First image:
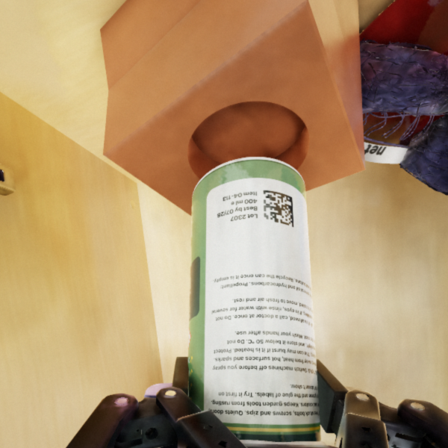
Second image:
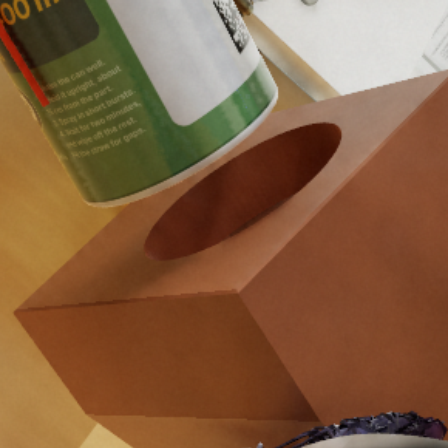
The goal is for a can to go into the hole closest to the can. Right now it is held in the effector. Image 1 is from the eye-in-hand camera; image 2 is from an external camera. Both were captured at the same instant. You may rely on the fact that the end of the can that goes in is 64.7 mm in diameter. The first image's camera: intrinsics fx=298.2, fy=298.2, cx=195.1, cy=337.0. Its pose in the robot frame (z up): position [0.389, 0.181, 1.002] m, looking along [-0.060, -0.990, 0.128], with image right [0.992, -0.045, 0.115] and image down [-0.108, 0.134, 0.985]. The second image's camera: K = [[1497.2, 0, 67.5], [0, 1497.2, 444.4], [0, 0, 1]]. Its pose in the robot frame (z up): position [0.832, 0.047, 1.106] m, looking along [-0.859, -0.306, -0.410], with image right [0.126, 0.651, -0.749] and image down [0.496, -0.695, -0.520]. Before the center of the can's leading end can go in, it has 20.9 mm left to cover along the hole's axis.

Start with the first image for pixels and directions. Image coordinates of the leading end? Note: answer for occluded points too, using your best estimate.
[246, 197]
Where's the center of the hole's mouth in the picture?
[246, 155]
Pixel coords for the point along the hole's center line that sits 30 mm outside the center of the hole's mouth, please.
[245, 204]
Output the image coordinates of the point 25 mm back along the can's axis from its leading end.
[247, 236]
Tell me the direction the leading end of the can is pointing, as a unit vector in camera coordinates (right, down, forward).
[0.02, -0.98, 0.20]
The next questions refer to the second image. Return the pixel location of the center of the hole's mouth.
[240, 190]
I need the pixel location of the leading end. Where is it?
[181, 148]
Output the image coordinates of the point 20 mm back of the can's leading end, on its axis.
[148, 89]
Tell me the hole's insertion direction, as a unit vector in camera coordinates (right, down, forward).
[0.55, 0.75, 0.36]
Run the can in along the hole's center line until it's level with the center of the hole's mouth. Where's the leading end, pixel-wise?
[218, 206]
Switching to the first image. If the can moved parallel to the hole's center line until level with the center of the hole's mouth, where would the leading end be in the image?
[247, 165]
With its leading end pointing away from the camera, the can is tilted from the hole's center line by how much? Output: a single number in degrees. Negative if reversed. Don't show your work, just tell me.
3
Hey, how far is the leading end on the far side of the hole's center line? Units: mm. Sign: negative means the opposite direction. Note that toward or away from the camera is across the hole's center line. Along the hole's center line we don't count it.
8.1
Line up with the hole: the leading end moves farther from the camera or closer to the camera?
closer
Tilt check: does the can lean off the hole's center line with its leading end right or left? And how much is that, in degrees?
1 degree left
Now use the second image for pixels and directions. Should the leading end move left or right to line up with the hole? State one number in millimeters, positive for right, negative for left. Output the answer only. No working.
8.0
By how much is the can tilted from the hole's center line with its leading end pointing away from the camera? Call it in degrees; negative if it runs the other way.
1
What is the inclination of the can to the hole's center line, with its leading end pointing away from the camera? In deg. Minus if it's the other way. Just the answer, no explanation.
1
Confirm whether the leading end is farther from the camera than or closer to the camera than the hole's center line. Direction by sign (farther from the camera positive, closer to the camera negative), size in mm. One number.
-1.2
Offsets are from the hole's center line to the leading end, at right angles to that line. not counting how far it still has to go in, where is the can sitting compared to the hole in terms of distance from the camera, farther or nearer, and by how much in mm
nearer, 1.2 mm
